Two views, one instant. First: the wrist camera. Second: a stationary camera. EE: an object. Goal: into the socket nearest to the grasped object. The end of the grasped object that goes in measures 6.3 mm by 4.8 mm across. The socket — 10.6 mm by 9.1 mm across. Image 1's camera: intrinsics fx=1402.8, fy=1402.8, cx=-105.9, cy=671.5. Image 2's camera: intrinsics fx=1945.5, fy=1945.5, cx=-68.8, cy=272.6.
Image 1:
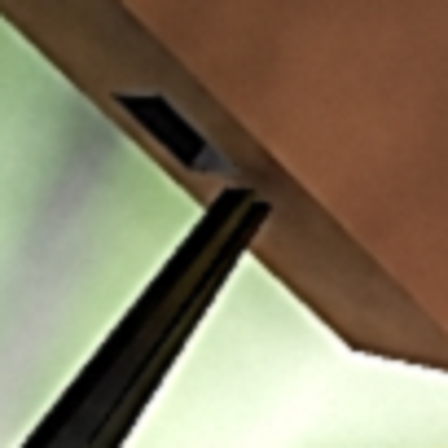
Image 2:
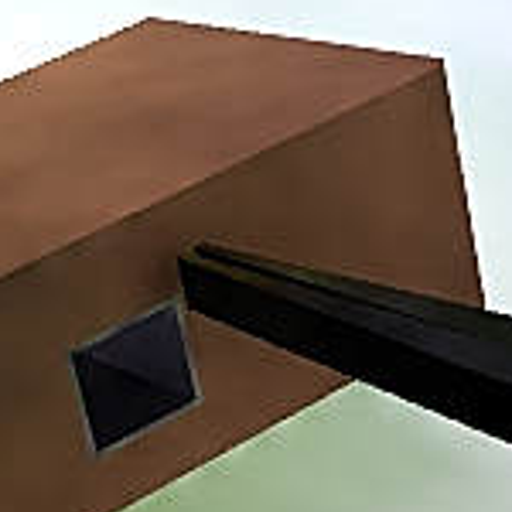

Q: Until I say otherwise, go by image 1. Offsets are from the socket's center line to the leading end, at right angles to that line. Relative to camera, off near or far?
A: Near

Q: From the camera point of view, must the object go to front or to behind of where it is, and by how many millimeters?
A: To behind, 3 mm

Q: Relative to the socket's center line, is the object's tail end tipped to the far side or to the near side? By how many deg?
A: far side, 1°
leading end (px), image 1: (249, 196)
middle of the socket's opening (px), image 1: (175, 133)
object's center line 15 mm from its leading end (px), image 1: (153, 332)
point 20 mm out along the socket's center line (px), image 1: (51, 310)
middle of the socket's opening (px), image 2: (135, 378)
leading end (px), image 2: (194, 275)
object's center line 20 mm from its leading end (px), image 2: (362, 329)
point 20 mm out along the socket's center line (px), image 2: (293, 443)
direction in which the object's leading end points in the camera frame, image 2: [-0.50, -0.20, 0.84]
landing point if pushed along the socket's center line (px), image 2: (182, 271)
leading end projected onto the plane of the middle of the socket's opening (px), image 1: (259, 181)
